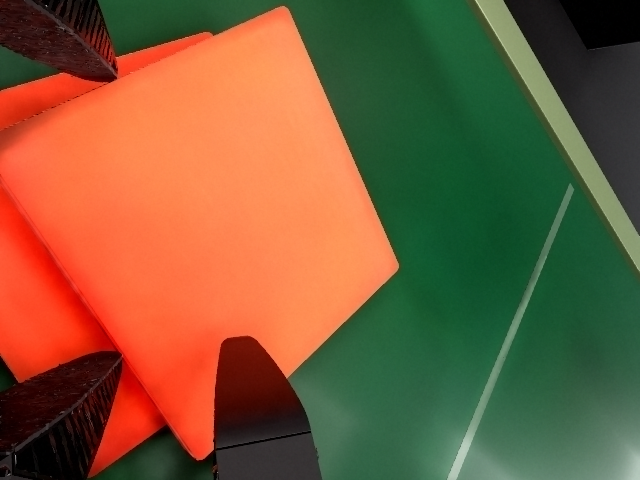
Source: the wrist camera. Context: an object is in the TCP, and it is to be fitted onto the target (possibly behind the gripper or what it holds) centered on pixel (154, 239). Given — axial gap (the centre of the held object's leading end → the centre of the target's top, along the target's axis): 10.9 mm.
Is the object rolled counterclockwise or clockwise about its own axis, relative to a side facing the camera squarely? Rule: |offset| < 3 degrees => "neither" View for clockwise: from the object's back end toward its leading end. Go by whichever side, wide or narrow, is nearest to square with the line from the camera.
Counterclockwise
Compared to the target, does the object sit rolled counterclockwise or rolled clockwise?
Counterclockwise
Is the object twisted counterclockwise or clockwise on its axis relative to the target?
Counterclockwise
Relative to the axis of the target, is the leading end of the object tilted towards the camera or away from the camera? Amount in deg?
1 degree towards
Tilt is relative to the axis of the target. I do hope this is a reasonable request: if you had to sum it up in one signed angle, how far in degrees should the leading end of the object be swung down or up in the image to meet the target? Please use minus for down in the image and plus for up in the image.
-7°
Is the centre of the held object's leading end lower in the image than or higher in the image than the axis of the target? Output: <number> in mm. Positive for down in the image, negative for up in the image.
-1.3
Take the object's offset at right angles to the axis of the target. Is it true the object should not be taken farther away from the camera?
Yes
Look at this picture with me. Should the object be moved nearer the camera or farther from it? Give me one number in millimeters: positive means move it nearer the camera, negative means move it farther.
+29.1 mm
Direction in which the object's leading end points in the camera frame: [-0.62, -0.06, 0.78]
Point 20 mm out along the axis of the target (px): (172, 236)
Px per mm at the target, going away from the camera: 2.5
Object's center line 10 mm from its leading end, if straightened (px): (241, 221)
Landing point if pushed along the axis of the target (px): (219, 225)
